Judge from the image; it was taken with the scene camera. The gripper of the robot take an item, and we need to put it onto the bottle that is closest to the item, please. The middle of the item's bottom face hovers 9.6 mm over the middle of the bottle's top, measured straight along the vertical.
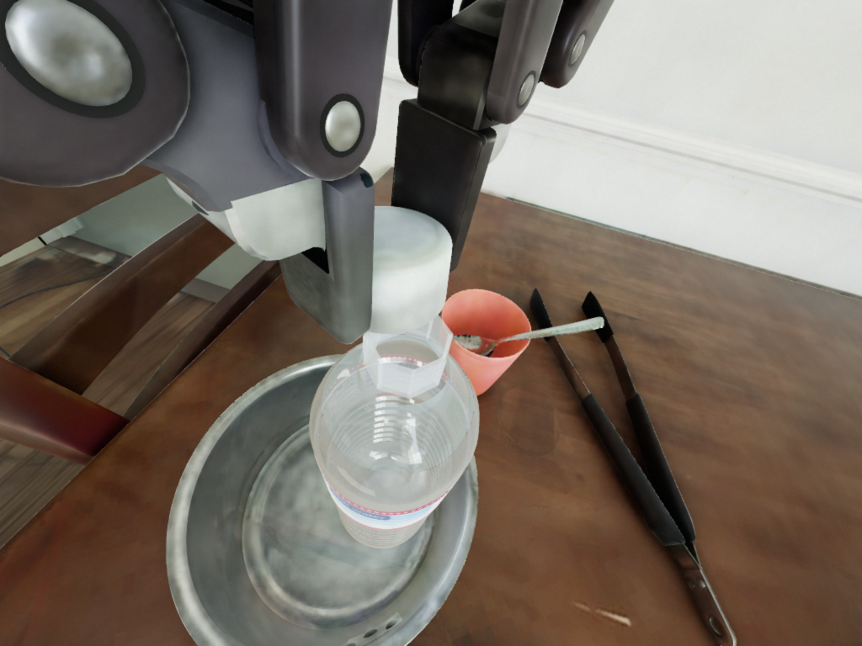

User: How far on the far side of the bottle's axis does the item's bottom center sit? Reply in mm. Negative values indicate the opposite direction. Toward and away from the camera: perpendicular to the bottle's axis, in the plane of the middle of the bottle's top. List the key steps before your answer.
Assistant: Bottom at (388, 291), bottle at (409, 335)
Gap along the axis ≈ 9.6 mm
Pushed straight on, it lands at (386, 316)
Its miss has a component of 16.5 px away from the camera
Scale that way ≈ 2.74 px/mm
Offset = 16.5 / 2.74 = 6.0 mm
So: 6.0

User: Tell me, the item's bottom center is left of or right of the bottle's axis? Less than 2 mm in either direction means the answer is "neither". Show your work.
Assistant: Bottom at (388, 291), bottle at (409, 335)
Gap along the axis ≈ 9.6 mm
Pushed straight on, it lands at (386, 316)
Its miss has a component of 24.4 px left
Scale that way ≈ 3.62 px/mm
Offset = 24.4 / 3.62 = 6.7 mm
So: left

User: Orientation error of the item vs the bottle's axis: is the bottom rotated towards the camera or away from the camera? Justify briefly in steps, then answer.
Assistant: If it were straight, the item would be seen about 46° from end-on
It's seen about 50° from end-on
Its top leans 50 - 46 = 4° away from the camera, so its bottom points towards the camera
So: towards

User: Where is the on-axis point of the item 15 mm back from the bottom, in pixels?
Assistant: (387, 240)

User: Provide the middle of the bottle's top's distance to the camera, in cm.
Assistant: 8.4 cm

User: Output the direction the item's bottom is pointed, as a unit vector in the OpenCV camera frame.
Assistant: [-0.09, 0.70, 0.71]

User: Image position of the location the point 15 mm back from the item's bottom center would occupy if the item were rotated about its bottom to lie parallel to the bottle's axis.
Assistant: (391, 243)

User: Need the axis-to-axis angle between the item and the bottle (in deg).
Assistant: 5 degrees
